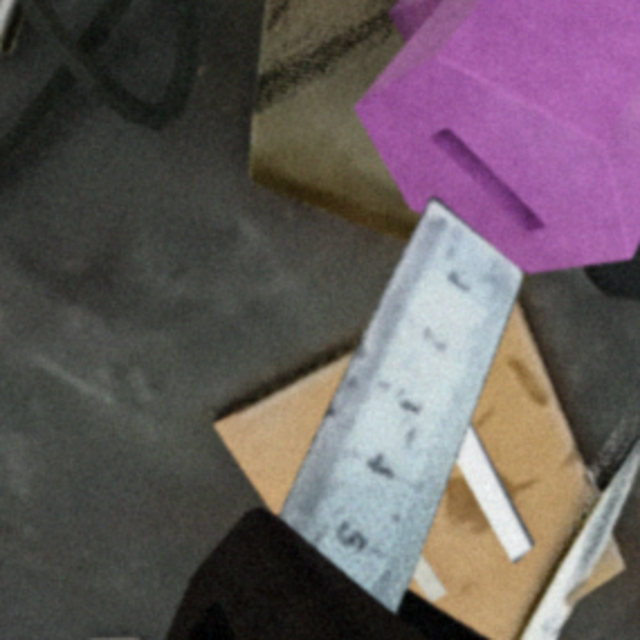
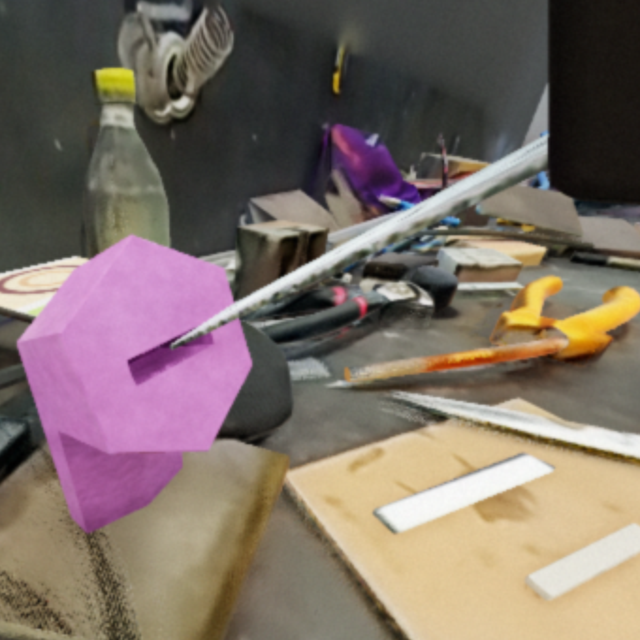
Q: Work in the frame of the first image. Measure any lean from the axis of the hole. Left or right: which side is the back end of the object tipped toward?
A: Right
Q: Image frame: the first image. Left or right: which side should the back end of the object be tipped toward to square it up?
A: Left
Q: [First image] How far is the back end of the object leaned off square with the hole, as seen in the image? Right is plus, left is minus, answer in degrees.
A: 6°
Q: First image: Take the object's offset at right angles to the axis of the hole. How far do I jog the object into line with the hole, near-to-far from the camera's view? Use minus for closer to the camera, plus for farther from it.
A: +4 mm
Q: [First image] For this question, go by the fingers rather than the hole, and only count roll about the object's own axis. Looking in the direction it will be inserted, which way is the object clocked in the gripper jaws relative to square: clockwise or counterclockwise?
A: Counterclockwise
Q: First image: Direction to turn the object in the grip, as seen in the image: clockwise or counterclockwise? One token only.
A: clockwise
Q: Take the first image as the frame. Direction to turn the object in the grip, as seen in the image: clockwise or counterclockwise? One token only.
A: clockwise
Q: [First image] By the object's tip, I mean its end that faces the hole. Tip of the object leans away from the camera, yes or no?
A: Yes
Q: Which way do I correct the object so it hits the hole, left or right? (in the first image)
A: left
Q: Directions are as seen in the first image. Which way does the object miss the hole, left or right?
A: right
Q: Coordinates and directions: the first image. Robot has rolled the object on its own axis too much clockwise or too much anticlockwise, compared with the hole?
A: anticlockwise
